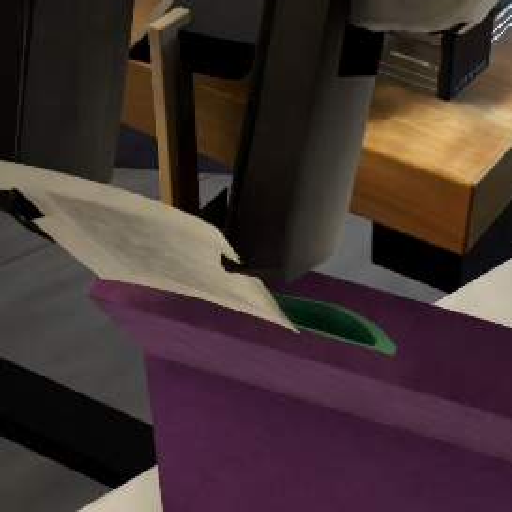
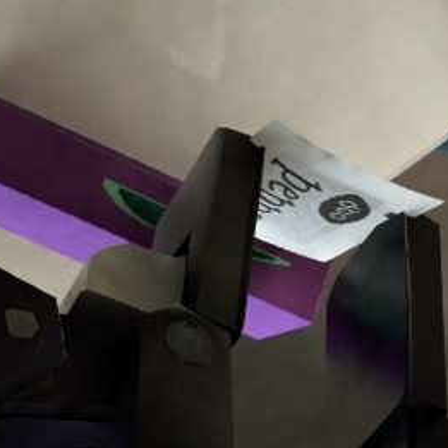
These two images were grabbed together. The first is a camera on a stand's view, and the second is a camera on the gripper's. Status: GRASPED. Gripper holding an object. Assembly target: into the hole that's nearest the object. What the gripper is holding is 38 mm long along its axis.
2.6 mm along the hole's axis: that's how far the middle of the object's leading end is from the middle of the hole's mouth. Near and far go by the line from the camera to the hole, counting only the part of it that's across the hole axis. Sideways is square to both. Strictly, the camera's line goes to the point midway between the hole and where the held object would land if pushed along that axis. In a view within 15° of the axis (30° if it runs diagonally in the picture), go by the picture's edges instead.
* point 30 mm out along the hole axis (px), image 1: x=215, y=202
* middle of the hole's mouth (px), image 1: x=274, y=303
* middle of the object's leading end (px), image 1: x=201, y=303
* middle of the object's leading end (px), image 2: x=251, y=232
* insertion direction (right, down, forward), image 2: [-0.41, 0.23, 0.88]
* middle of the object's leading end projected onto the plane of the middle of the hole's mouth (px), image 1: x=207, y=310
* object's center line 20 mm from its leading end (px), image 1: x=150, y=249
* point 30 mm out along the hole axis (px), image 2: x=267, y=194
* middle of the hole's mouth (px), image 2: x=195, y=233
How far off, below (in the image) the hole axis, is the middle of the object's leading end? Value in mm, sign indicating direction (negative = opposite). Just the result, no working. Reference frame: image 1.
0.7
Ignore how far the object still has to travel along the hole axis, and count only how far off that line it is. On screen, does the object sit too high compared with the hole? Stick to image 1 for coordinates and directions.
No
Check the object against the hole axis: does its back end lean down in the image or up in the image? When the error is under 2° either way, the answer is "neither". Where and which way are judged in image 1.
down
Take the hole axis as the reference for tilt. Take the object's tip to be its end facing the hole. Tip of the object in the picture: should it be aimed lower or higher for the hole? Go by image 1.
lower
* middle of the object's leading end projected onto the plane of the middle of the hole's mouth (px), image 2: x=245, y=235
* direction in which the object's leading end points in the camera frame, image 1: [0.06, 0.19, 0.98]
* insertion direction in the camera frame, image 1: [0.05, 0.25, 0.97]
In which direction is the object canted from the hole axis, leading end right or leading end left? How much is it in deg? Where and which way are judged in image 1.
1° right
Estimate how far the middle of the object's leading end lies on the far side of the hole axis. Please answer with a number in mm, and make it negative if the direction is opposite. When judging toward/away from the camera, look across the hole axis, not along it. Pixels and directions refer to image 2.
7.6
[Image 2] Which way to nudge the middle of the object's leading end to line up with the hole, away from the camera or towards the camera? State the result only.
towards
